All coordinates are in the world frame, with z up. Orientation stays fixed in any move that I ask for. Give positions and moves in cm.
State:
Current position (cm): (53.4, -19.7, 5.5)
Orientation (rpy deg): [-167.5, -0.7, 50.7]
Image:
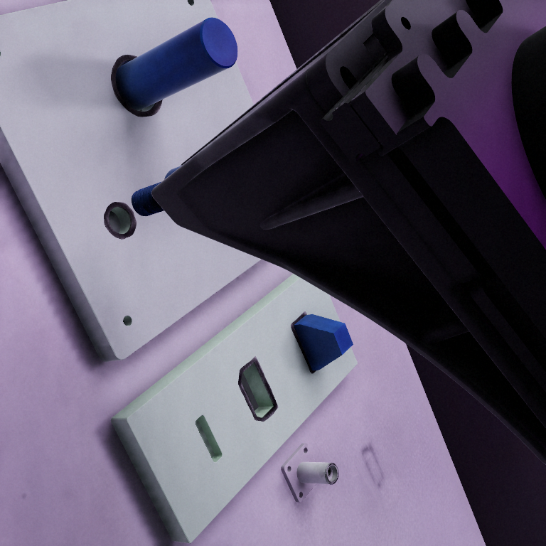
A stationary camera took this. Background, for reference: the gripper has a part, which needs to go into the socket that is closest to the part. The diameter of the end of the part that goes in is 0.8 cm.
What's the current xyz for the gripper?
(53.4, -19.7, 5.5)
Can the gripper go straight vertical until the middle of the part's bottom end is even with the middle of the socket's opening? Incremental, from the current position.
(0.0, 0.0, -2.4)
